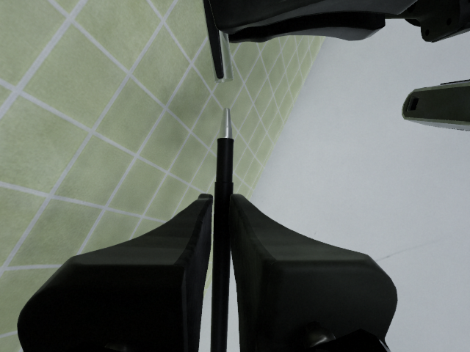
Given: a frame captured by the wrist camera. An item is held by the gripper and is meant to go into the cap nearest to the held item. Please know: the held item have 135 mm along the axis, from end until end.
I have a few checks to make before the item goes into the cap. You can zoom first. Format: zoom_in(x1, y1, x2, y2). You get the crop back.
zoom_in(170, 60, 280, 170)
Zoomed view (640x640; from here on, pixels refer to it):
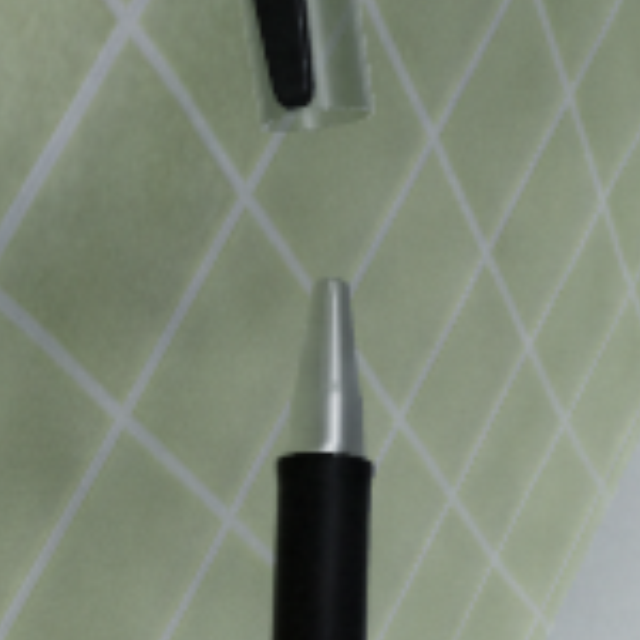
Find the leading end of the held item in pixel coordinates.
[330, 282]
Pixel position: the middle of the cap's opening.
[317, 120]
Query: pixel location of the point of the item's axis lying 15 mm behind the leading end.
[324, 456]
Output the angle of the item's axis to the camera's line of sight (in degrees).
72
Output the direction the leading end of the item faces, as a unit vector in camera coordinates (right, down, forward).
[0.03, -1.00, 0.01]
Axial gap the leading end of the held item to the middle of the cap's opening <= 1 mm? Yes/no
no
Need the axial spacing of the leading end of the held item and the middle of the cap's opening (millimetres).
13.2
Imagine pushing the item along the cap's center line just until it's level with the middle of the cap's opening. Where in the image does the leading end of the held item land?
[306, 118]
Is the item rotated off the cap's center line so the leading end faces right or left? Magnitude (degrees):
10 degrees right
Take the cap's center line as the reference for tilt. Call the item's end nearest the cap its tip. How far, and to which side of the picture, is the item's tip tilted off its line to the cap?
10° to the right
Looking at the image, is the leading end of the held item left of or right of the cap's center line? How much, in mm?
0.9 mm left
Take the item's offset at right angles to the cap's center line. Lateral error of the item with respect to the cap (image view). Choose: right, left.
Left
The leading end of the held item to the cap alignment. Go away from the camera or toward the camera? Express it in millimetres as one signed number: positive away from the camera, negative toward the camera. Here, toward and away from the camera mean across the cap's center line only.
2.1
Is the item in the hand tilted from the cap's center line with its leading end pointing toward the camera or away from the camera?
away
